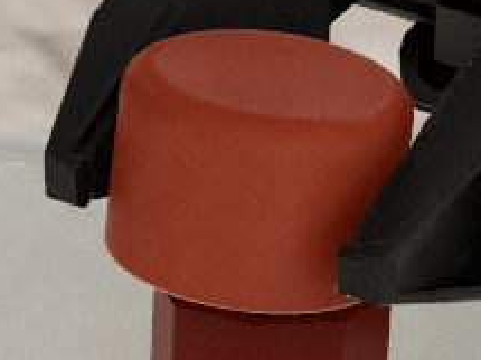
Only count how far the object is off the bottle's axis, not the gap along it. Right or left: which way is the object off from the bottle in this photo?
It's off to the left.
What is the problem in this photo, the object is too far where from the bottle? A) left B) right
A
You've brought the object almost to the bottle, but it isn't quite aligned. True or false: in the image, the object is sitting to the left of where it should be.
True
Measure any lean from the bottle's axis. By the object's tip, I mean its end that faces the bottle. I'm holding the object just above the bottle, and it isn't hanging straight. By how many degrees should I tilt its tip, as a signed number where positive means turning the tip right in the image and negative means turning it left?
4°
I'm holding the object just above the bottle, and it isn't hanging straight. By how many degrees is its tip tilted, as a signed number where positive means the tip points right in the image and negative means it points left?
-4°
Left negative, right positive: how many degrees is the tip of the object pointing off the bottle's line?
-4°
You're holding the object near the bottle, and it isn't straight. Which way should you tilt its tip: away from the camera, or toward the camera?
toward
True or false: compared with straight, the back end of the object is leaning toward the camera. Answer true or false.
true
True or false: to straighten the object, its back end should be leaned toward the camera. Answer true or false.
false
